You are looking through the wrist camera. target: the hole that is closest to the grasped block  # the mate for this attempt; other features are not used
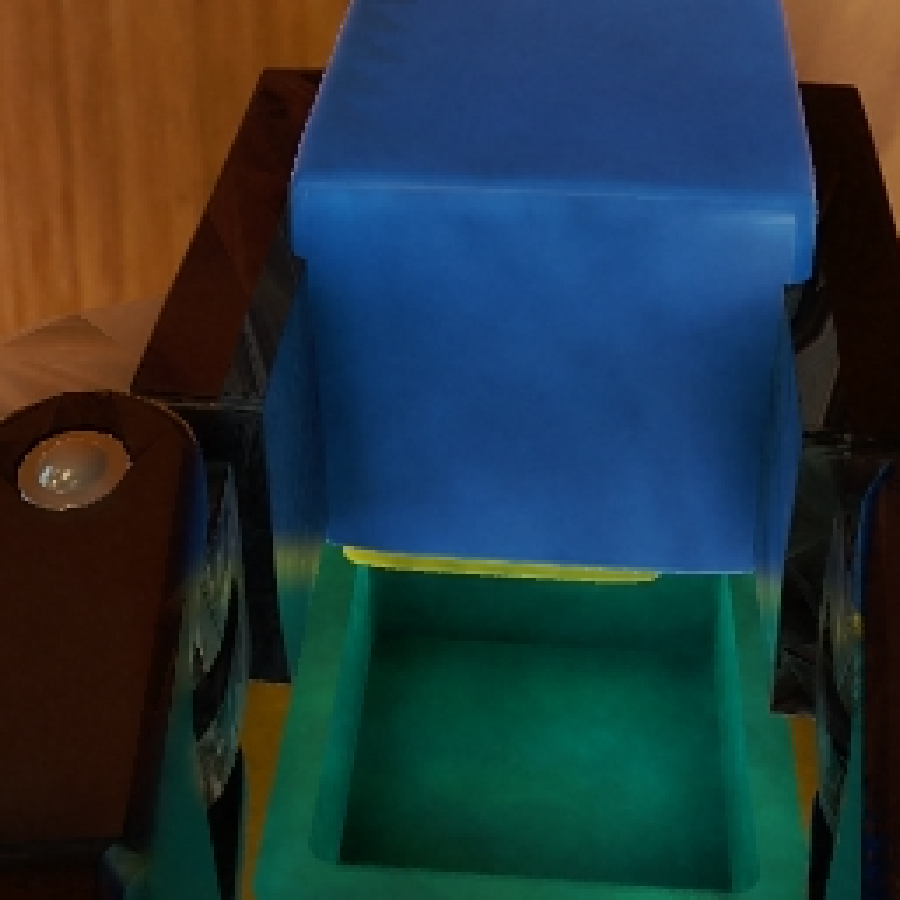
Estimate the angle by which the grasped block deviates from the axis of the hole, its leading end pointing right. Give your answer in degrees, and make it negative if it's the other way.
0
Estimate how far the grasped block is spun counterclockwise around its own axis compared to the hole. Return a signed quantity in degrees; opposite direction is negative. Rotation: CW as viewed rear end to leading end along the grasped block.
-1
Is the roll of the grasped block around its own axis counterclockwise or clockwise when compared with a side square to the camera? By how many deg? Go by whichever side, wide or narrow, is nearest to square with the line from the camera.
2° clockwise
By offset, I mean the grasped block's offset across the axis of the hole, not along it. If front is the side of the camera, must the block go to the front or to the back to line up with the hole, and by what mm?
To the back, 3.1 mm.
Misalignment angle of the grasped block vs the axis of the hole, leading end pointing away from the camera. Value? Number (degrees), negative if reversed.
1
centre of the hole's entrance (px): [538, 680]
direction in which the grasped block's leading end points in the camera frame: [0.02, 0.87, 0.50]
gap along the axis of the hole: 33.6 mm
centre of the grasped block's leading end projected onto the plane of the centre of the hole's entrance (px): [540, 711]
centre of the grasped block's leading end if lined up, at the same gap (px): [544, 381]
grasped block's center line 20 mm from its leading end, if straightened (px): [552, 183]
